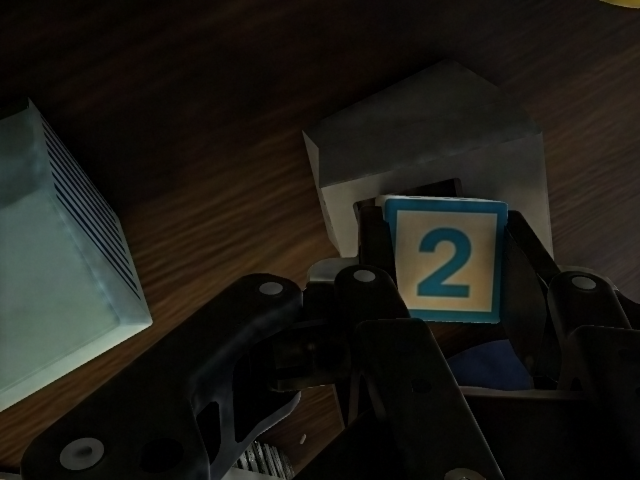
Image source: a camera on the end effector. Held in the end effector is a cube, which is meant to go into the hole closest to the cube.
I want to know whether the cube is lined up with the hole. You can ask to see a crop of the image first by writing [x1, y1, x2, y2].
[270, 110, 550, 390]
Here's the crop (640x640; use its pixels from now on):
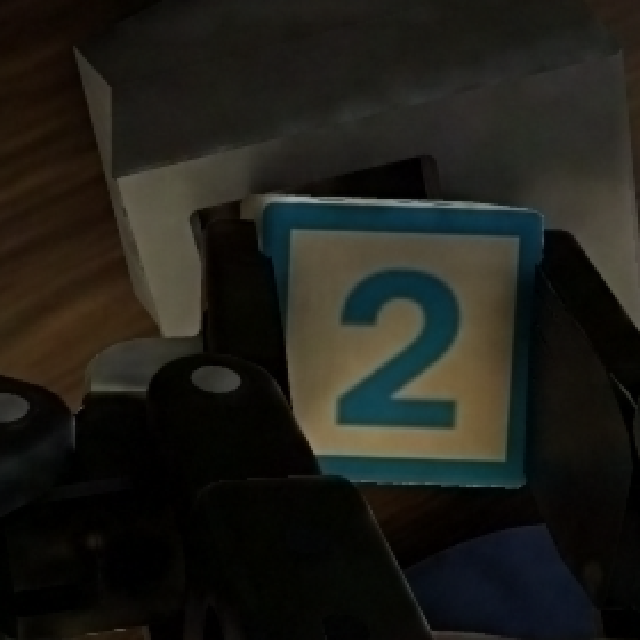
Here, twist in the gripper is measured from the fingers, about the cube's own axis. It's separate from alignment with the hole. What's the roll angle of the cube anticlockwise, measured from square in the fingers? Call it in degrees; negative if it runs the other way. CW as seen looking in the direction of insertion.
0
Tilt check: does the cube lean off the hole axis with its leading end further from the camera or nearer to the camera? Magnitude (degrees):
further, 25°
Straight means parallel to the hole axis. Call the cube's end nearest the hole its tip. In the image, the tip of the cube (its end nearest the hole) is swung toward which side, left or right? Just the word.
left
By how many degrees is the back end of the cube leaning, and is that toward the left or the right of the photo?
7°, toward the right.
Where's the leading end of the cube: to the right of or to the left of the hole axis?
right
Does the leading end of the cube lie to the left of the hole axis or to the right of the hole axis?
right
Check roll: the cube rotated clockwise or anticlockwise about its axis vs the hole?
clockwise
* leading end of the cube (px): [353, 315]
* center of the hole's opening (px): [332, 286]
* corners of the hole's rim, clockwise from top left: [186, 212], [434, 152], [469, 356], [241, 407]
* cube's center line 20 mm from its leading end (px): [380, 334]
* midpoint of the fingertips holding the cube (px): [375, 300]
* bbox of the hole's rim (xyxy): [186, 152, 469, 407]
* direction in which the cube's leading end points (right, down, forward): [0.01, -0.10, 1.00]
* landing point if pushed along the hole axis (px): [344, 283]
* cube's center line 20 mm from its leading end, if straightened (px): [378, 406]
